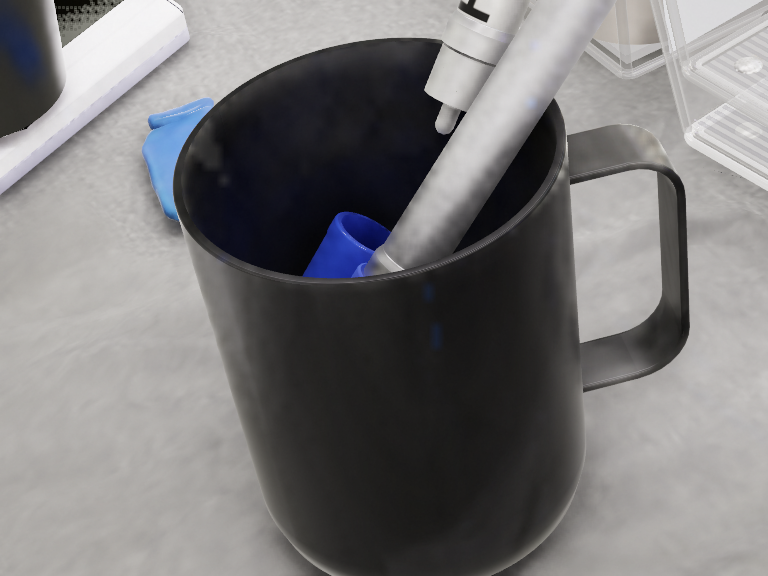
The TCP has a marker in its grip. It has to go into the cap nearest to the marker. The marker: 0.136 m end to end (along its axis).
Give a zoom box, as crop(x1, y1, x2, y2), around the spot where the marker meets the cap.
crop(240, 0, 710, 470)
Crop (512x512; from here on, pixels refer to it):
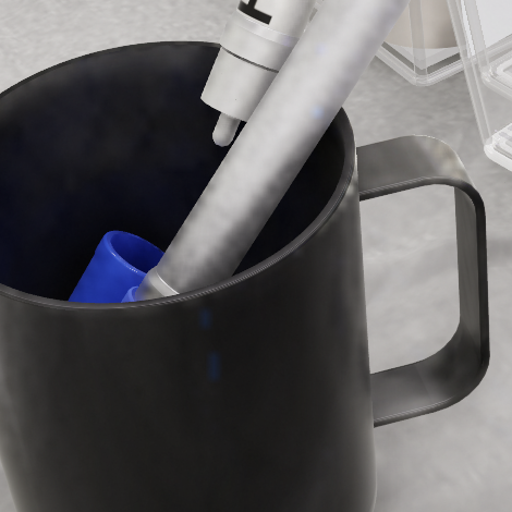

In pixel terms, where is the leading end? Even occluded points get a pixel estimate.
[218, 145]

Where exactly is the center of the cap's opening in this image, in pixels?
[142, 255]

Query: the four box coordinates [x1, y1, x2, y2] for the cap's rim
[110, 233, 174, 278]

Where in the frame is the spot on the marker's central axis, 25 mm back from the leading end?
[267, 27]

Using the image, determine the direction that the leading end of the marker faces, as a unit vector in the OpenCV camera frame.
[-0.37, 0.89, 0.28]

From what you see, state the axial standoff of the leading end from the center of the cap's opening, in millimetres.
31.5 mm

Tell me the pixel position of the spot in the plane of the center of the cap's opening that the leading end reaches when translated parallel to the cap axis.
[141, 271]

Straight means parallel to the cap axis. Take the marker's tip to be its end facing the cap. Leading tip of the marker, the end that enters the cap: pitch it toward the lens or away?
Away

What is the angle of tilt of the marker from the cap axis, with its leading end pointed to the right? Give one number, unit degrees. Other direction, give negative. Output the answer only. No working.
9

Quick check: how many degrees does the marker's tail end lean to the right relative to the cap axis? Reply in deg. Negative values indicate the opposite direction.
-9

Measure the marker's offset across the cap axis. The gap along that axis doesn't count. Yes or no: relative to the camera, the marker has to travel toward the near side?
No

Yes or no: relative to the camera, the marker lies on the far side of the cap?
No
